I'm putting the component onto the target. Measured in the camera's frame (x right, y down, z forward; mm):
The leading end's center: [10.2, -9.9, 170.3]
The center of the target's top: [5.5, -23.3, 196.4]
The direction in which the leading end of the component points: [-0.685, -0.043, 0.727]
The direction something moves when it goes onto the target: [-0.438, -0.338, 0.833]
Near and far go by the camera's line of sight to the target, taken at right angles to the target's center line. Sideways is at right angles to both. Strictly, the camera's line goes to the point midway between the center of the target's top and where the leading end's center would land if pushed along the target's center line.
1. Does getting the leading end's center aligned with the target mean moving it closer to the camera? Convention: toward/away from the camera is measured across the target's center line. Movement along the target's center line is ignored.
No

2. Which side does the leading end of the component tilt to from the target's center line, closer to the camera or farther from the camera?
Closer

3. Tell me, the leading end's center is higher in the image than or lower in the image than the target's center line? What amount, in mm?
6.8 mm lower

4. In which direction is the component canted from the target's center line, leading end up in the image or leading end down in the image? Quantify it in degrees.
21° down
